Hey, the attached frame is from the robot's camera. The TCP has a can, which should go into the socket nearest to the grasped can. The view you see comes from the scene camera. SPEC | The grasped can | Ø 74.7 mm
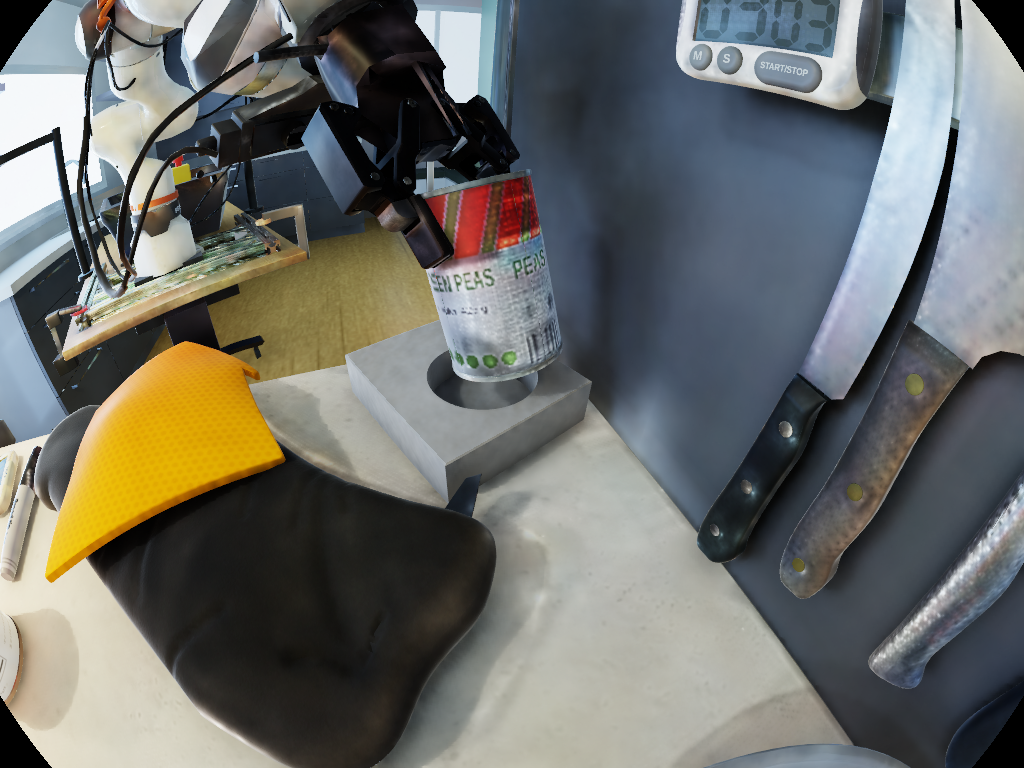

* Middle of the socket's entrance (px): (482, 373)
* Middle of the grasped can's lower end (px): (507, 353)
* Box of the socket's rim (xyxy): [426, 343, 538, 409]
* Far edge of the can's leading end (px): (508, 331)
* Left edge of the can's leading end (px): (453, 364)
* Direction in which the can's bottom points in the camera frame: [0.20, 0.85, 0.48]
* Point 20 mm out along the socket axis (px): (482, 348)
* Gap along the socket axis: 15.5 mm
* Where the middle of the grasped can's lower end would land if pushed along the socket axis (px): (506, 372)
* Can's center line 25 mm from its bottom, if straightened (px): (509, 320)
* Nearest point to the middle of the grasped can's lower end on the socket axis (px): (482, 354)

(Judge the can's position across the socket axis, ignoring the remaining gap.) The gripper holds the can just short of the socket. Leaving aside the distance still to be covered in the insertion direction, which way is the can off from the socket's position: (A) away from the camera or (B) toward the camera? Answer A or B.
A

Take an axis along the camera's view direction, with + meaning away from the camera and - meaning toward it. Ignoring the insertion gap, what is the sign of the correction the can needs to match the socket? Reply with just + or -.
-

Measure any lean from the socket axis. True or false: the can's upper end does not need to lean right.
false

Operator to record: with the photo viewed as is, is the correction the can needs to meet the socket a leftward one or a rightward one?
Leftward

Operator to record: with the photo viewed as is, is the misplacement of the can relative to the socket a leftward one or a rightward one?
Rightward

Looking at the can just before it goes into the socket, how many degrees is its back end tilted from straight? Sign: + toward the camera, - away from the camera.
-8°

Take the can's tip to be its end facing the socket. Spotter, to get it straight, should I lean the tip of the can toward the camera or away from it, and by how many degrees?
Away from the camera, 8°
